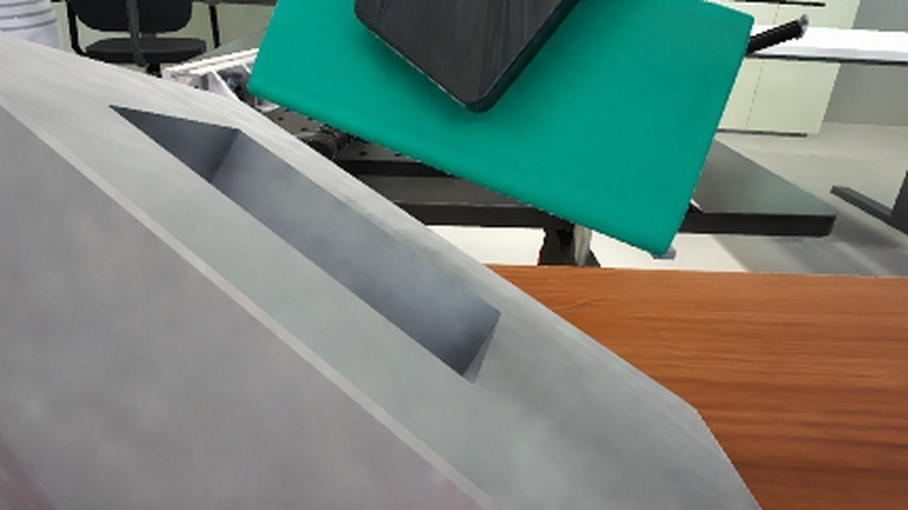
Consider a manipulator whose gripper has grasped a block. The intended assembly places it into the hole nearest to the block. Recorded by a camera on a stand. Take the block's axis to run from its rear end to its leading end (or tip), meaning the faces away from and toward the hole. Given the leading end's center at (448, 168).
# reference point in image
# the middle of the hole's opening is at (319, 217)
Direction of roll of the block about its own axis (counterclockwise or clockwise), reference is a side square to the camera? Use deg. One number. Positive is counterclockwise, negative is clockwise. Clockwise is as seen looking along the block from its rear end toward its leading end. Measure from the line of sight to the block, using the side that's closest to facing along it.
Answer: -13
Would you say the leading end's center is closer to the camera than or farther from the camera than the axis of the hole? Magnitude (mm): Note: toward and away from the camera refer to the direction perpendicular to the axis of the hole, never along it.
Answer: closer, 1.3 mm
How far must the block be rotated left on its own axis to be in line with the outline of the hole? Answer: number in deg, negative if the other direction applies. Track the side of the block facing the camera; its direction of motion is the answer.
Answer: -2
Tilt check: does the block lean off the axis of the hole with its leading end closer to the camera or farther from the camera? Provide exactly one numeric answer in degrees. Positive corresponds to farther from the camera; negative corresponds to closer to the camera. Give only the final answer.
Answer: -3
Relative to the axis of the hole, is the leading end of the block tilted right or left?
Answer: right
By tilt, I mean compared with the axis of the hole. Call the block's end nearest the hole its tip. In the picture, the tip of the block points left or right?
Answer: right
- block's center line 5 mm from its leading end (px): (459, 137)
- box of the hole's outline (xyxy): [102, 102, 501, 385]
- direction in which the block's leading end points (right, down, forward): [-0.35, 0.93, -0.01]
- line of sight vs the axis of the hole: 74 degrees
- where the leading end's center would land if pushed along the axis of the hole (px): (390, 262)
